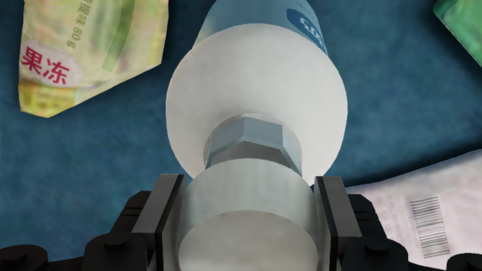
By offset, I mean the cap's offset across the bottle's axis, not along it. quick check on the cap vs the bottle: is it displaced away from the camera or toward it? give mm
toward the camera, 1.7 mm

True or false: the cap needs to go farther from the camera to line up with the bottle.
True

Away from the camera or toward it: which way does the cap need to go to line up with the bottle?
away

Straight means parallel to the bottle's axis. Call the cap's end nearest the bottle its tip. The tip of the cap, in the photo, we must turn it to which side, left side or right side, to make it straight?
right

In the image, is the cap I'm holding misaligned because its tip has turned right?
No

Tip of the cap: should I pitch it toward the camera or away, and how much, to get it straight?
Away, 10.7°

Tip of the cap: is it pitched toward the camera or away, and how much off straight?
Toward, 10.7°
